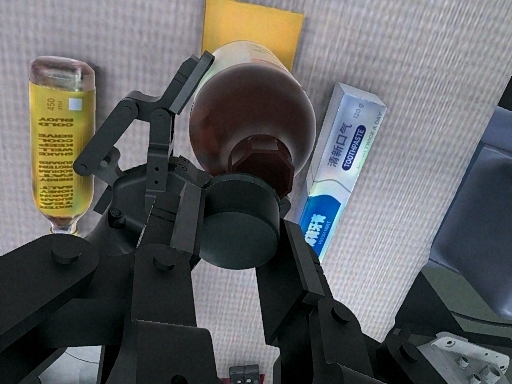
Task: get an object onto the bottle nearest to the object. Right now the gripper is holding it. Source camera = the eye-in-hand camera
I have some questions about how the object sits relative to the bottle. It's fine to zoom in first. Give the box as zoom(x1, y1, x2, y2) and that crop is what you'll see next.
zoom(160, 100, 340, 280)
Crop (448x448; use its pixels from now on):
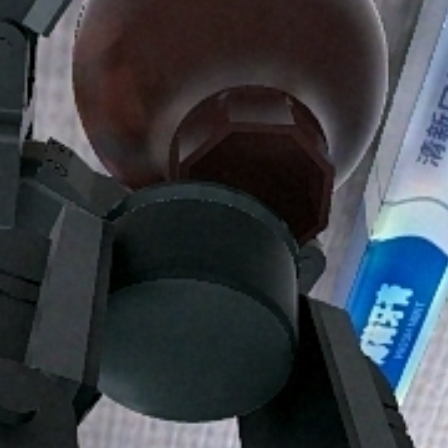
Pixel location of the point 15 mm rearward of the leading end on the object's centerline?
(186, 342)
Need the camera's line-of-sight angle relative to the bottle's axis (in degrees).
26.6 degrees
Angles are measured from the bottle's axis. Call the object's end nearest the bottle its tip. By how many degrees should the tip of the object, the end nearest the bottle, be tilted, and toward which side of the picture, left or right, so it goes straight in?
7.9° to the left
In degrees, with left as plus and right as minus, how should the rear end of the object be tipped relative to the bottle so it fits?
-7.9°
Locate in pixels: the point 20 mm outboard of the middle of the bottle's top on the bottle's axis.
(270, 266)
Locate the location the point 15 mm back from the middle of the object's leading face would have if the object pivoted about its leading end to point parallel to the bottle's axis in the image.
(198, 322)
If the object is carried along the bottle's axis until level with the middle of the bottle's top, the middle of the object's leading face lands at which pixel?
(193, 245)
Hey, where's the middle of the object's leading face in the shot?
(194, 263)
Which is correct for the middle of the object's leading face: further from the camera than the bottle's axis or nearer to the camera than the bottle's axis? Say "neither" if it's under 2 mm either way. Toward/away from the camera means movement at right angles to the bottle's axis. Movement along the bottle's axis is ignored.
further
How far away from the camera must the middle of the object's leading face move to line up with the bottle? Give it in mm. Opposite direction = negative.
-6.7
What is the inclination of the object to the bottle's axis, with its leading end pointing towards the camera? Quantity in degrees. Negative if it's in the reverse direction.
+12.0
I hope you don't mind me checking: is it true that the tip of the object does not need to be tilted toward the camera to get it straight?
Yes
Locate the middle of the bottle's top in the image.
(255, 195)
